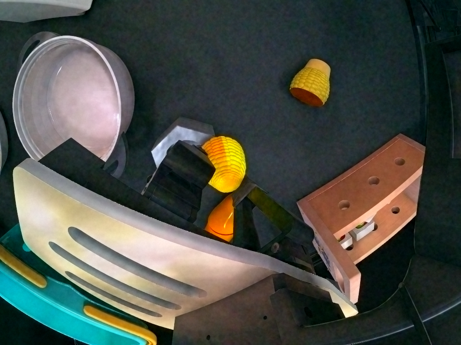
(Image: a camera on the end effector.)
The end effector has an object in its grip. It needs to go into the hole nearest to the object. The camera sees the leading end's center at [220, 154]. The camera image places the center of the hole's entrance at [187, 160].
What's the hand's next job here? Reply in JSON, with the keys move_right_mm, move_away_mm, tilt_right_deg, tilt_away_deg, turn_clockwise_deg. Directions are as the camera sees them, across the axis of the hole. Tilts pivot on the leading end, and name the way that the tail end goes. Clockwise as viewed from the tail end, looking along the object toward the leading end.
{"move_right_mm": -29.0, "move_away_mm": 4.9, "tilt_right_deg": -1, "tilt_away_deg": -11, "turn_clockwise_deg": 0}
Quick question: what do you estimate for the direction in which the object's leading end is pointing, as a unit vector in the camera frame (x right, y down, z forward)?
[-0.18, -0.63, 0.75]
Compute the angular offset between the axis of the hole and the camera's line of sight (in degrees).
26°
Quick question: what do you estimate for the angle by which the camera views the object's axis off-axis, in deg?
35°
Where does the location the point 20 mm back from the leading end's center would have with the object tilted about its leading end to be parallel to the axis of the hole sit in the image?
[223, 164]
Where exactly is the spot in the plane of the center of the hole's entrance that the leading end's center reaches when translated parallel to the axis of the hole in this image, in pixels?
[220, 152]
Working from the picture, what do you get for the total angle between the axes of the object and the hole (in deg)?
11°
